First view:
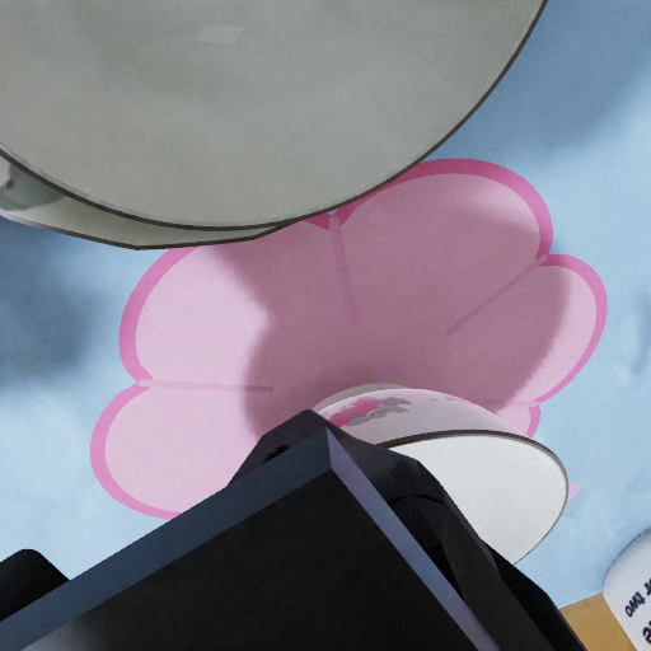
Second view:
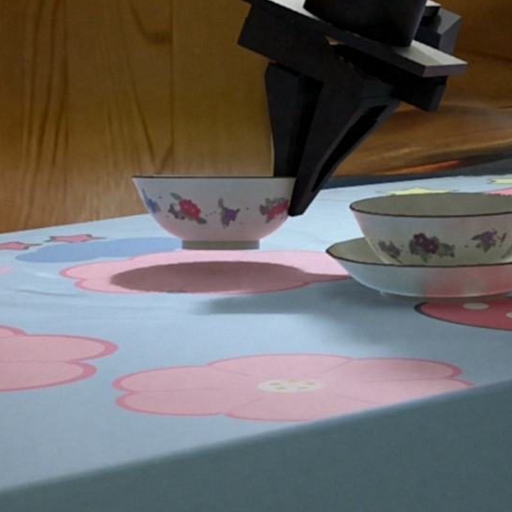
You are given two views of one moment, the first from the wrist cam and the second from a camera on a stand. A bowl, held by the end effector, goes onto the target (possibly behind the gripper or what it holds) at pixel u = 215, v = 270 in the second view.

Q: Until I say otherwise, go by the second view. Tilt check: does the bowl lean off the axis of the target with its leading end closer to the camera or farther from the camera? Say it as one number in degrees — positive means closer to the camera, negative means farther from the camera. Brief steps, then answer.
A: If it were straight, the bowl would be seen about 82° from end-on
It's seen about 88° from end-on
Its tail end leans 88 - 82 = 6° farther from the camera, so its leading end points closer to the camera
Final answer: 6
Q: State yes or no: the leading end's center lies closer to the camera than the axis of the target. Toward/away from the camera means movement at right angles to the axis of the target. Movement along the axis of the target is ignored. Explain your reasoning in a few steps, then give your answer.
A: The second view: leading end at (220, 249), target at (215, 270)
The first view: leading end at (361, 429), target at (367, 395)
Let g be the gap along the axis, d the offset away from the second view's camera, and s the offset to the right in the second view
s ≈ 3.1 mm
In the second view it looks 10.9 mm out along the axis: 0.99 g + 0.15 d = 10.9
In the first view it looks -6.1 mm across the axis (right is positive): -0.83 d - 0.56 s = -6.1
Solving: g = 10.2 mm, d = 5.3 mm
Final answer: No
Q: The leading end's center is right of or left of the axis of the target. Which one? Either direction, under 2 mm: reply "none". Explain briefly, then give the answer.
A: Leading end at (220, 249), target at (215, 270)
Gap along the axis ≈ 10.3 mm
Pushed straight on, it lands at (221, 269)
Its miss has a component of 6.1 px right
Scale that way ≈ 1.97 px/mm
Offset = 6.1 / 1.97 = 3.1 mm
Final answer: Right
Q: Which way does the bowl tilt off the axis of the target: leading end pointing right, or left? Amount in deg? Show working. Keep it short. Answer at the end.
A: Leading end at (220, 249)
30 mm back along its center line: (220, 190)
If it were straight, that would be at (219, 190)
The difference has a component of 1.6 px right
At about 1.97 px/mm, that's 1.6 / 1.97 = 0.8 mm
Its tail end leans asin(0.8 / 30) = 2° that way, so its leading end points left
Final answer: 2° left
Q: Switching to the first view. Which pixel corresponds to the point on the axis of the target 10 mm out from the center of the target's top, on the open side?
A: (379, 419)
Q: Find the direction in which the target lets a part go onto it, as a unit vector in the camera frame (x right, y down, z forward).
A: [-0.30, -0.62, 0.72]
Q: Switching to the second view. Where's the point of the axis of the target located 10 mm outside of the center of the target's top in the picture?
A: (214, 251)
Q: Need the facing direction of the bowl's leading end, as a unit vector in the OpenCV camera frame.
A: [0.00, 1.00, 0.03]
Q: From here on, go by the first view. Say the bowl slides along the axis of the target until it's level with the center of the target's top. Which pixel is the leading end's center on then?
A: (349, 404)
